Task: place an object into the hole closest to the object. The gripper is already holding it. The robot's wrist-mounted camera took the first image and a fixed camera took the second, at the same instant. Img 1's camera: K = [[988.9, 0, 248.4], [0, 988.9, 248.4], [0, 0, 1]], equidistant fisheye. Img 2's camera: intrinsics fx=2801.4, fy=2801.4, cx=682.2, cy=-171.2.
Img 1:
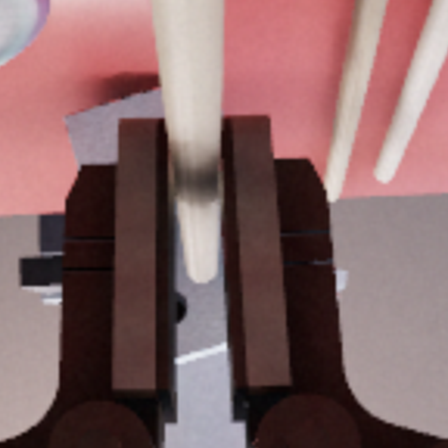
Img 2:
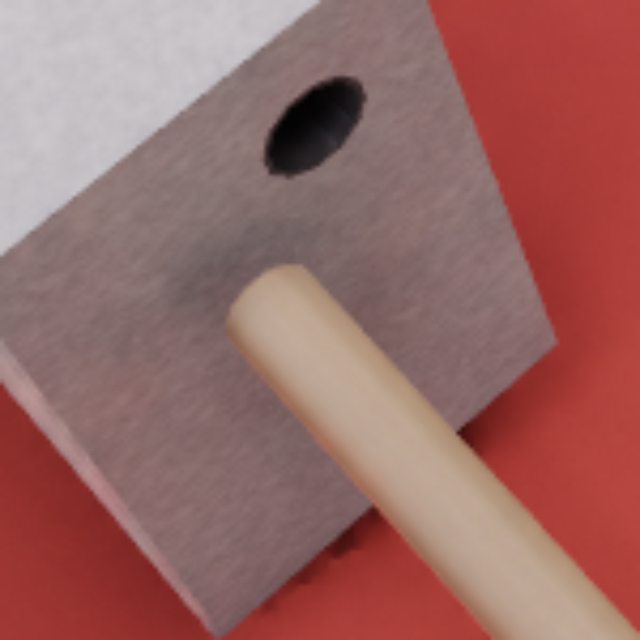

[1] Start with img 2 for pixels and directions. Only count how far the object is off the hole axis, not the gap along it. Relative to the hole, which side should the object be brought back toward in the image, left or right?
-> Right

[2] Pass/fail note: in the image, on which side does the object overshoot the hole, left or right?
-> Left

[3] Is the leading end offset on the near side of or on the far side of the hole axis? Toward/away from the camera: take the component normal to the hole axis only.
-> Far side

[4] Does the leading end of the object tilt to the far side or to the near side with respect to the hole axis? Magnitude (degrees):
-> 3 deg to the near side
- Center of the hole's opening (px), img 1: (169, 307)
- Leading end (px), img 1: (201, 267)
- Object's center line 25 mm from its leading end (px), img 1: (200, 245)
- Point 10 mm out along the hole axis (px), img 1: (167, 304)
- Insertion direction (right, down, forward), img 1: [-0.05, 0.13, 0.99]
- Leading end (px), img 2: (262, 298)
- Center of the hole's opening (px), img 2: (314, 127)
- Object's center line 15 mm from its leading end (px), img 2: (404, 456)
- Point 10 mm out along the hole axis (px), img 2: (408, 220)
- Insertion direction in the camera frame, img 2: [-0.67, -0.55, 0.51]
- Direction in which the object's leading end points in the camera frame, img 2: [-0.67, -0.59, 0.46]
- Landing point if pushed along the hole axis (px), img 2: (226, 259)
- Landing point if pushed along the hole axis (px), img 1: (201, 269)

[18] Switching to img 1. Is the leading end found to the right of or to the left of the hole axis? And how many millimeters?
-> 7 mm right

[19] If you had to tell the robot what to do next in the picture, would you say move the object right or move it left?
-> I'd say move it left.
